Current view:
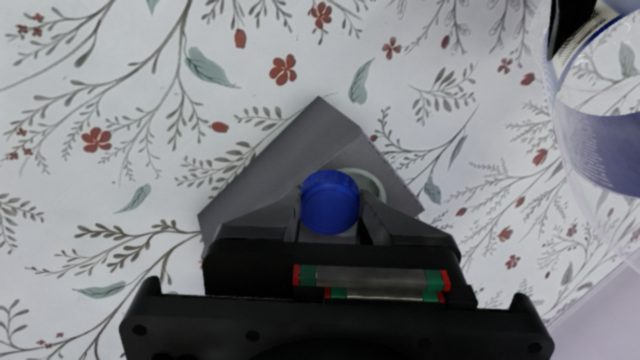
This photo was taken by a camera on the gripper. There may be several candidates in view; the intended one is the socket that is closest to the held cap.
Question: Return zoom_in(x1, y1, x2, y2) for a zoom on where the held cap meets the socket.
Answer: zoom_in(210, 80, 420, 290)
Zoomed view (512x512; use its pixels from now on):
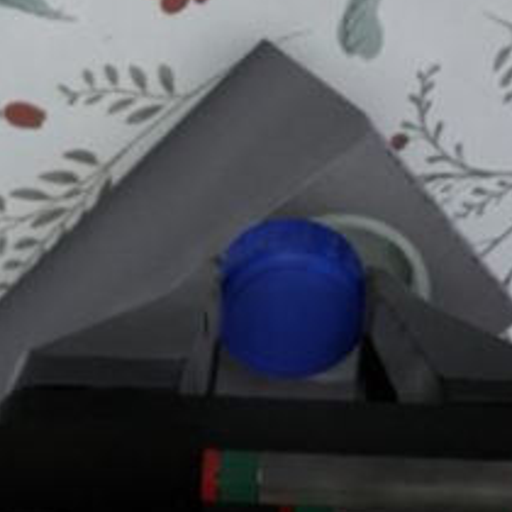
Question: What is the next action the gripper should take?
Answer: Swing the held cap's rear end 5.6° right and 3.3° towards the camera, pivoting on its leading end. Shift the held cap 8.1 mm right and 7.4 mm away from the camera. Then guide it straight in.
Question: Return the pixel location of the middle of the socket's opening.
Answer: [335, 301]
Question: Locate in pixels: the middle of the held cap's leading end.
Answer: [290, 284]
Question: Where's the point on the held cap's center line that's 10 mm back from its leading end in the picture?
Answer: [290, 312]
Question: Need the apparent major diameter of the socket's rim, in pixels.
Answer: 169 px
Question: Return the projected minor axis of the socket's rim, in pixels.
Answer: 146 px
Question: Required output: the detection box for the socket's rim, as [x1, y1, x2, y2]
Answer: [251, 224, 418, 373]
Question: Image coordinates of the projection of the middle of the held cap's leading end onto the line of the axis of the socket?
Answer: [337, 308]
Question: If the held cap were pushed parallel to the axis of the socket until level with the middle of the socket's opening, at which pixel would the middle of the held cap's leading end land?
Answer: [289, 278]
